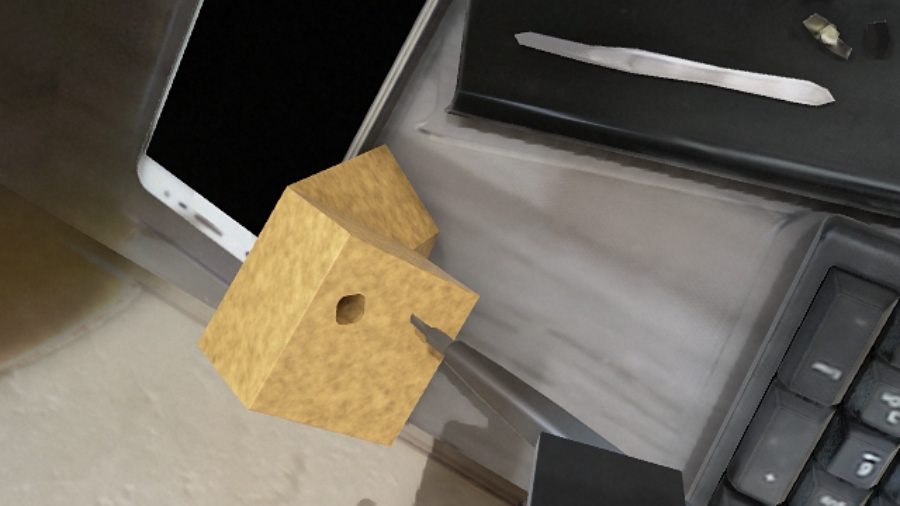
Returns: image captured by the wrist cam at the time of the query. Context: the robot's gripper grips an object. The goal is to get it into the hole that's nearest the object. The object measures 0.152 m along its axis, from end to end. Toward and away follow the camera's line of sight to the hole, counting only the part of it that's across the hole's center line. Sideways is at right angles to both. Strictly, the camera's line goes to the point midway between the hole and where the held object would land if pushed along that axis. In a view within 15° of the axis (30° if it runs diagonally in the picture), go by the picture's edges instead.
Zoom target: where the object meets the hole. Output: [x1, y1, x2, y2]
[290, 100, 560, 370]
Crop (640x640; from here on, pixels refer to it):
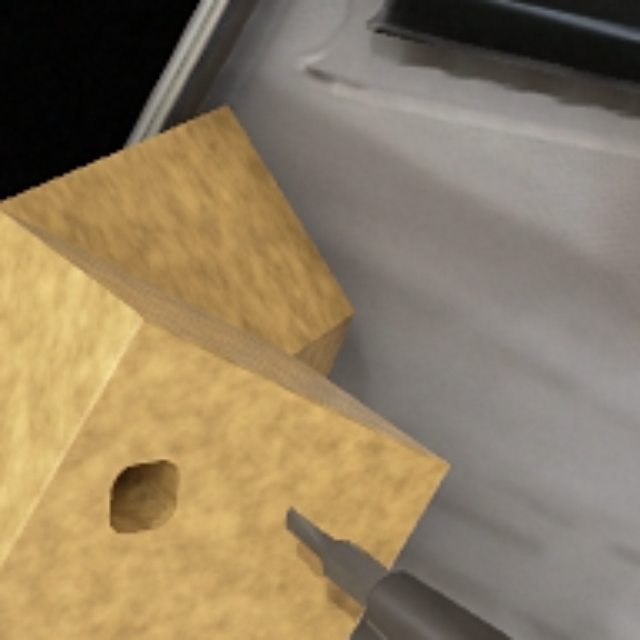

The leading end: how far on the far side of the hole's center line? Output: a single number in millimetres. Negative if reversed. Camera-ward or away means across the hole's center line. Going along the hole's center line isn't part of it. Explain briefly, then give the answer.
Leading end at (287, 516), hole at (144, 497)
Gap along the axis ≈ 28.1 mm
Pushed straight in, it lands at (149, 404)
Its miss has a component of 56.5 px closer to the camera
Scale that way ≈ 7.09 px/mm
Offset = 56.5 / 7.09 = 8.0 mm
Answer: -8.0

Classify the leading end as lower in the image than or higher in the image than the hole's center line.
Higher

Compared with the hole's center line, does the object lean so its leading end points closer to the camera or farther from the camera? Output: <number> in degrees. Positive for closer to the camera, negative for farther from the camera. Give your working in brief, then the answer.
Leading end at (287, 516)
10 mm back along its center line: (354, 570)
If it were straight, that would be at (343, 562)
The difference has a component of 15.0 px farther from the camera
At about 7.38 px/mm, that's 15.0 / 7.38 = 2.0 mm
Its back end leans asin(2.0 / 10) = 12° that way, so its leading end points closer to the camera
Answer: 12
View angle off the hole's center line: 40°
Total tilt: 12°
